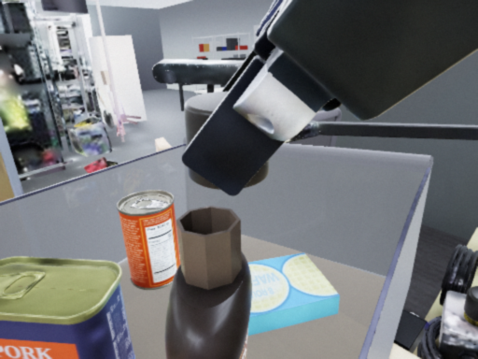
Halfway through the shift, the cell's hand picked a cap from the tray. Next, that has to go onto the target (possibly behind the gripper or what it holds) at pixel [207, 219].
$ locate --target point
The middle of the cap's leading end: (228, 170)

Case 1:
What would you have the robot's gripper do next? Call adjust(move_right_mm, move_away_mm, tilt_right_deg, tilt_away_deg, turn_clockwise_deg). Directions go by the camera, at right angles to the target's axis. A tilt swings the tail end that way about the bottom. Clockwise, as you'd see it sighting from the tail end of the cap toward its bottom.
adjust(-9.0, -2.1, 0, 7, 0)
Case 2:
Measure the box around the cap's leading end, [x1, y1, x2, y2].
[188, 154, 268, 190]
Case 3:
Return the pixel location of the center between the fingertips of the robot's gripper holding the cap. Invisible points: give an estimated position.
(214, 153)
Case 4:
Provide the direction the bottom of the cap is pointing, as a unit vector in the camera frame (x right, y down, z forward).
[0.01, 0.88, 0.47]
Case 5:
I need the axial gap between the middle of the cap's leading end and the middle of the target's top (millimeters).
19.3 mm
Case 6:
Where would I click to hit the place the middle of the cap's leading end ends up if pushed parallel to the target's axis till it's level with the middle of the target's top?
(230, 215)
